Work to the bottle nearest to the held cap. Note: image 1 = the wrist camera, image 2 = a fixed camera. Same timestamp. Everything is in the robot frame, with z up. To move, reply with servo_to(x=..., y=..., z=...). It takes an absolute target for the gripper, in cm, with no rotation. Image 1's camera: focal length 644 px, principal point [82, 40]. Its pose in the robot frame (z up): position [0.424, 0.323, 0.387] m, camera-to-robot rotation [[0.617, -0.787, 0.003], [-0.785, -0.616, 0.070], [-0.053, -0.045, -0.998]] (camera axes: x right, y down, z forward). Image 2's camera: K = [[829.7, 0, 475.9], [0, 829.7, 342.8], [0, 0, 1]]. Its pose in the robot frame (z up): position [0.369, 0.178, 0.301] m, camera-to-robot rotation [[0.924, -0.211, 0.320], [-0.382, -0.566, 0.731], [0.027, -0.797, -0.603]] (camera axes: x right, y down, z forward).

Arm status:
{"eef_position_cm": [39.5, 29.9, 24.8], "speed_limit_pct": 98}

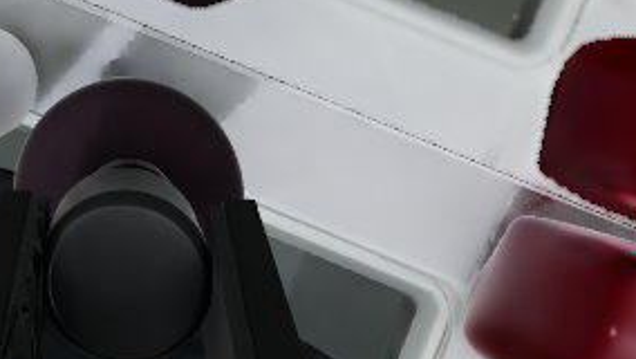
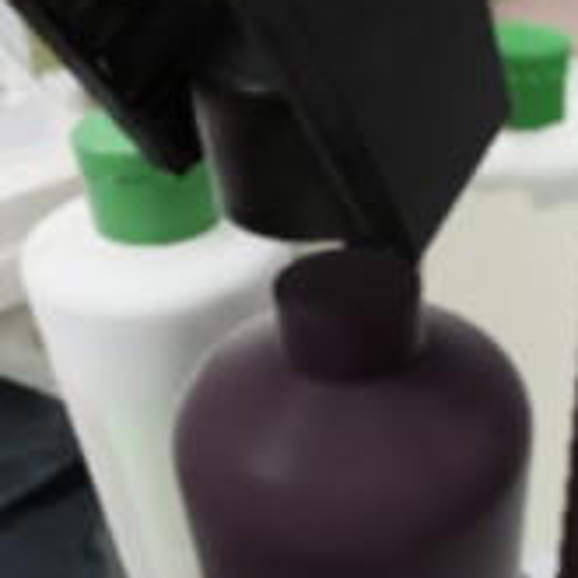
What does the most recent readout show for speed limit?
98%
